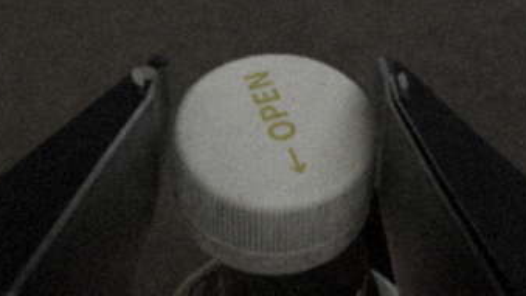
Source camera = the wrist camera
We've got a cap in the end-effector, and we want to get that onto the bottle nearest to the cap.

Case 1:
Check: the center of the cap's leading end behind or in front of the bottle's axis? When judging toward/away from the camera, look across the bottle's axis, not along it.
behind
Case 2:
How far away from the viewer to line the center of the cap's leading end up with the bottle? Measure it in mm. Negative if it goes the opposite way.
-2
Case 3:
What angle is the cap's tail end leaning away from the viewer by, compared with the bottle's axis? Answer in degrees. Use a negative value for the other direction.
0
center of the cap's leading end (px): (274, 188)
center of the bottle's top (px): (293, 256)
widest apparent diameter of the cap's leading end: 194 px
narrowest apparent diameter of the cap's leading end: 160 px
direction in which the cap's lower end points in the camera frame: [-0.02, 0.80, 0.60]
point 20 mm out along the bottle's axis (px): (296, 177)
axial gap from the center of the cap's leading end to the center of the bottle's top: 15 mm
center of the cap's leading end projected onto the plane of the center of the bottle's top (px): (273, 244)
